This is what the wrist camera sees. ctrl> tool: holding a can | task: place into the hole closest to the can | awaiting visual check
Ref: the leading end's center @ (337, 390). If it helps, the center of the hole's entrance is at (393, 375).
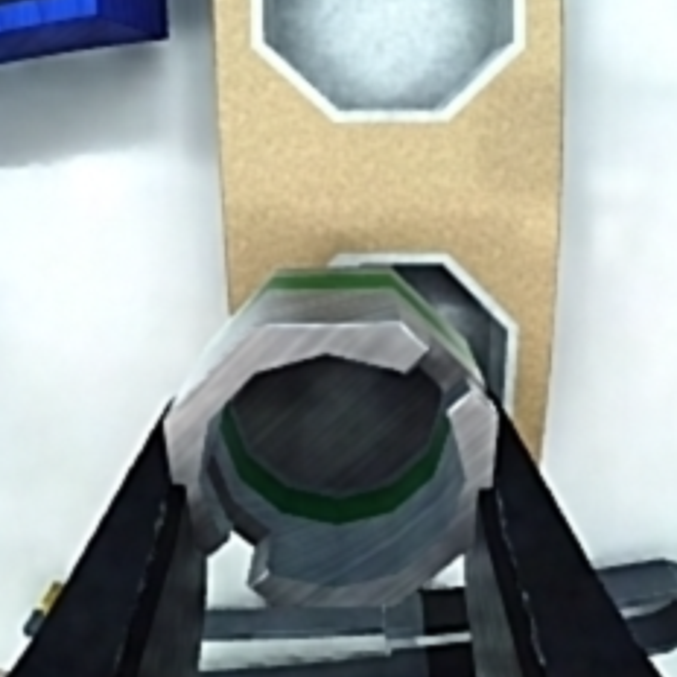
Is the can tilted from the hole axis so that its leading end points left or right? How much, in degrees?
0°
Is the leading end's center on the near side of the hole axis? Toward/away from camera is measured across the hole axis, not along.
yes
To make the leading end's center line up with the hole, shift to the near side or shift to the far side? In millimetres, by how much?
far side, 4.6 mm
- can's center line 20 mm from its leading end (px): (333, 445)
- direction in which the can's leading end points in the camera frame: [0.02, -0.39, 0.92]
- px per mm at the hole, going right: 5.3
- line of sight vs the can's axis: 23°
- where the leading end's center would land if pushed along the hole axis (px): (340, 353)
